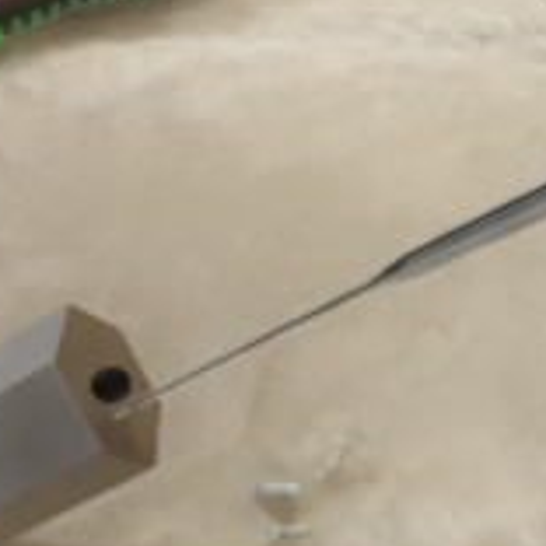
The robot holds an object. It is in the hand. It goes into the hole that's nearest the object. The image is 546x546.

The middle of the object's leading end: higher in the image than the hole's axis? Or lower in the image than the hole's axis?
Lower
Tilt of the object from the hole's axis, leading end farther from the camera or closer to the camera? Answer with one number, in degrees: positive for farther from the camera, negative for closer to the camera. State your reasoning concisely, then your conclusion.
If it were straight, the object would be seen about 61° from end-on
It's seen about 61° from end-on
Its tail end leans 61 - 61 = 0°
Final answer: 0
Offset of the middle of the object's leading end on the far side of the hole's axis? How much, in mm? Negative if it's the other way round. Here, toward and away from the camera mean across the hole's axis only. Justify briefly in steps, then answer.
Leading end at (110, 417), hole at (111, 384)
Gap along the axis ≈ 0.5 mm
Pushed straight in, it lands at (106, 419)
Its miss has a component of 21.0 px closer to the camera
Scale that way ≈ 4.73 px/mm
Offset = 21.0 / 4.73 = 4.4 mm
Final answer: -4.4
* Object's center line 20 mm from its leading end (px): (286, 326)
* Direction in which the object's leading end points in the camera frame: [-0.90, 0.42, 0.14]
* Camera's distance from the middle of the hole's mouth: 9.1 cm
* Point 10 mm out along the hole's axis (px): (191, 341)
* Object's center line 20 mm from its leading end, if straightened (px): (285, 325)
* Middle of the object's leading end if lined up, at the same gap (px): (115, 382)
